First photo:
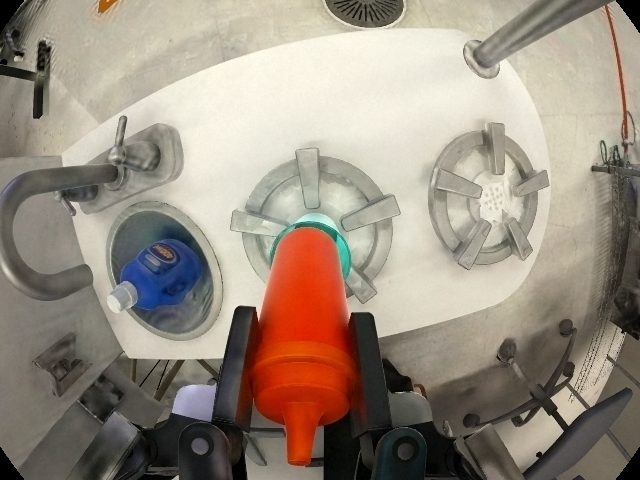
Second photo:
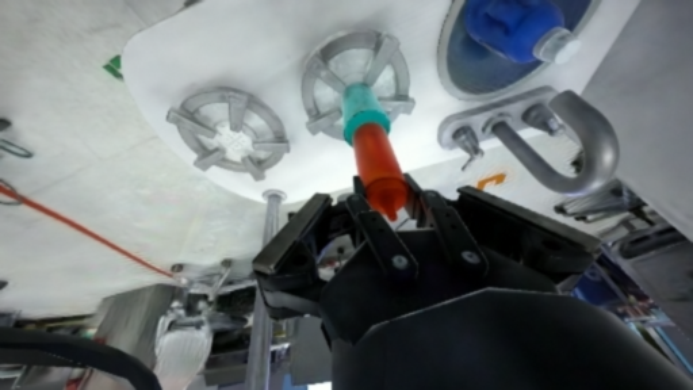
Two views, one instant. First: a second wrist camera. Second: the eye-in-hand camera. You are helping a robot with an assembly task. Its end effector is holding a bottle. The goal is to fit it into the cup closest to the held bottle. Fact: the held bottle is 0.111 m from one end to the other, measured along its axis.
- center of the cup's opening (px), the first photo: [310, 262]
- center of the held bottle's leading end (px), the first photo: [307, 255]
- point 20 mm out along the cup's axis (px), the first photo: [307, 274]
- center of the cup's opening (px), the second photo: [367, 131]
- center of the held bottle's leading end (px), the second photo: [369, 138]
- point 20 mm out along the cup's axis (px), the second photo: [370, 144]
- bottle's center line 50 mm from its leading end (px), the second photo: [377, 165]
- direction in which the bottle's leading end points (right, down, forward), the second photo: [-0.05, -0.66, 0.75]
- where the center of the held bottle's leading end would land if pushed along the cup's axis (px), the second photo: [368, 136]
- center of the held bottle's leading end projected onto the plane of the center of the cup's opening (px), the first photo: [307, 253]
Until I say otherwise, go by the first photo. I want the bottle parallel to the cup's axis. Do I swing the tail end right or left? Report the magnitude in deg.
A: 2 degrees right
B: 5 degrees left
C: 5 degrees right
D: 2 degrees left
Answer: B
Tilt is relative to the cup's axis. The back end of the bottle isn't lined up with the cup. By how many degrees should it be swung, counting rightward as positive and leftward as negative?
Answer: -5°
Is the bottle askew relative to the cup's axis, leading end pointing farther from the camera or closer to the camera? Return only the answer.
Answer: closer
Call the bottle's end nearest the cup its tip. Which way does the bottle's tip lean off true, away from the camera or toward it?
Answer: Toward
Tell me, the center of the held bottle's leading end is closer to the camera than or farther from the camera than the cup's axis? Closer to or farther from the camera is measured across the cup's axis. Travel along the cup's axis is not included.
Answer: closer
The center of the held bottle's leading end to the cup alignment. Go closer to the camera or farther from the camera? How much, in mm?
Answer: farther, 5.1 mm
